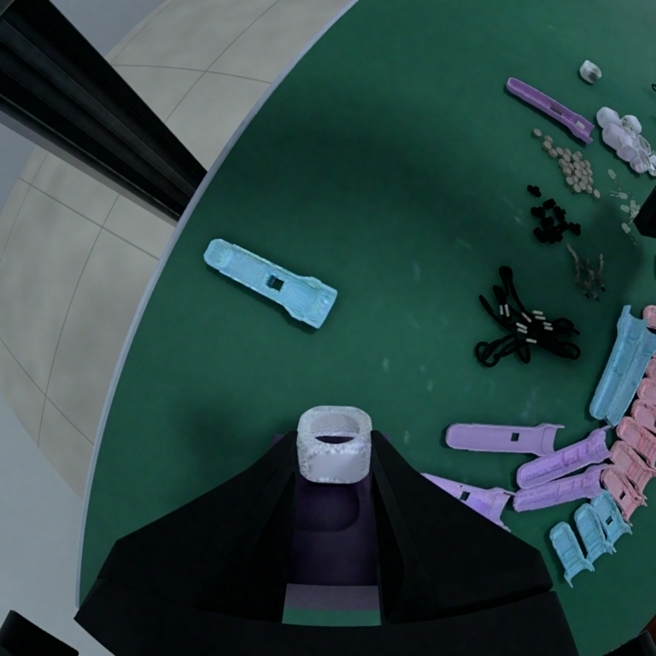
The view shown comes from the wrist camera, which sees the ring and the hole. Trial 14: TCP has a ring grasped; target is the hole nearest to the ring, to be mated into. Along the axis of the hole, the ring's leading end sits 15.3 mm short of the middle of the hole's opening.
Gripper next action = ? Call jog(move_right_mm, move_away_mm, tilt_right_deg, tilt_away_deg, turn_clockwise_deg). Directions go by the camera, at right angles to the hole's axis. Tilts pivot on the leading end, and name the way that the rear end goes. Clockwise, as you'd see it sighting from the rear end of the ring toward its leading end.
jog(-6.9, -8.9, -4, 0, 0)

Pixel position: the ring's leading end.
[334, 456]

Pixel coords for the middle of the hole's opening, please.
[321, 500]

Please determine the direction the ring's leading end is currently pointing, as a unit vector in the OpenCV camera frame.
[0.01, 0.92, 0.39]

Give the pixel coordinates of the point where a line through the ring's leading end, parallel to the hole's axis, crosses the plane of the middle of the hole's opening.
[337, 481]
